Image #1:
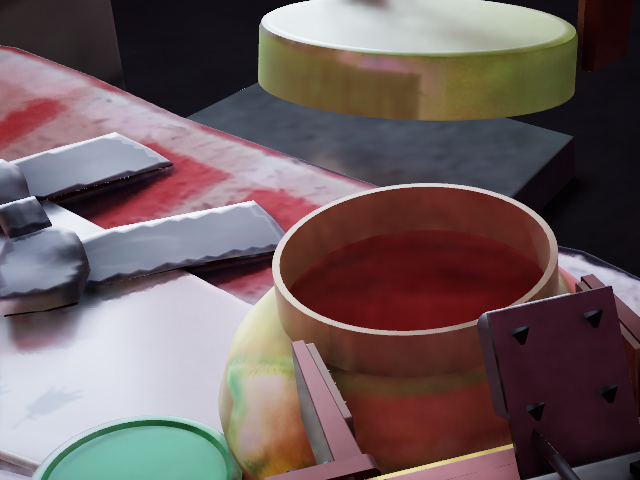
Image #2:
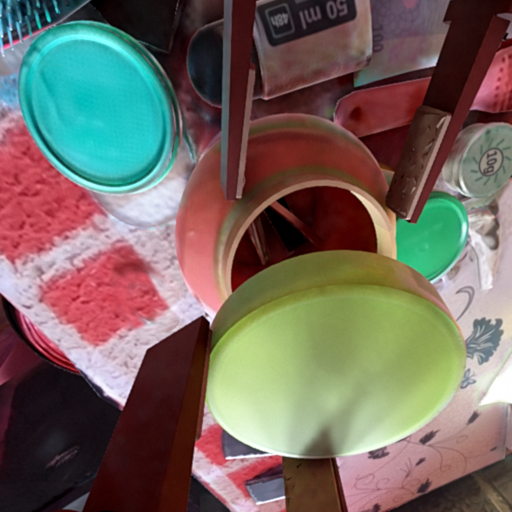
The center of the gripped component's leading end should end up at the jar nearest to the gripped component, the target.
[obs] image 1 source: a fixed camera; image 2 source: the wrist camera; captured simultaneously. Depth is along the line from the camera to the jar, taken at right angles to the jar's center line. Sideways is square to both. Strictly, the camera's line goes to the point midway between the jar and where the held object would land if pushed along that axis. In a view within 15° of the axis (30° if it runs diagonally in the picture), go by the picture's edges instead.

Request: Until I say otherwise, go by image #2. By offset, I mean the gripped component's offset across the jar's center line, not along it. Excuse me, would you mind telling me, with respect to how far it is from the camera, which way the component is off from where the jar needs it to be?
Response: Too far from the camera
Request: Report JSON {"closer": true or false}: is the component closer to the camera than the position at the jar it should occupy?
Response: {"closer": false}
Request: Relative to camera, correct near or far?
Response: Near
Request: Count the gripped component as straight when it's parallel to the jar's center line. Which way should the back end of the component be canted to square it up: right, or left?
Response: It should be canted right.
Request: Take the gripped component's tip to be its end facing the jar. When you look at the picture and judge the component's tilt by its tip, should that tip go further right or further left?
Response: The tip should go further left.
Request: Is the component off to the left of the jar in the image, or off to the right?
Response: It's off to the left.
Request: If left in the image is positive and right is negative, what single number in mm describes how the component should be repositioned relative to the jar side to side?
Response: -14.5 mm
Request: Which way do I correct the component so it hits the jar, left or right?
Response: right
